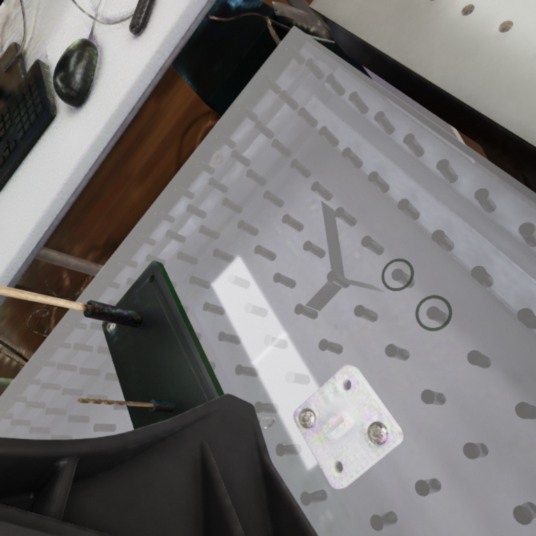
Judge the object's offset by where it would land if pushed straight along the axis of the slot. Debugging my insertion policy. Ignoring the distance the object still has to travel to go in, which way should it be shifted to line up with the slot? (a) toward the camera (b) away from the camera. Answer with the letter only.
a
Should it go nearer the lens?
Yes
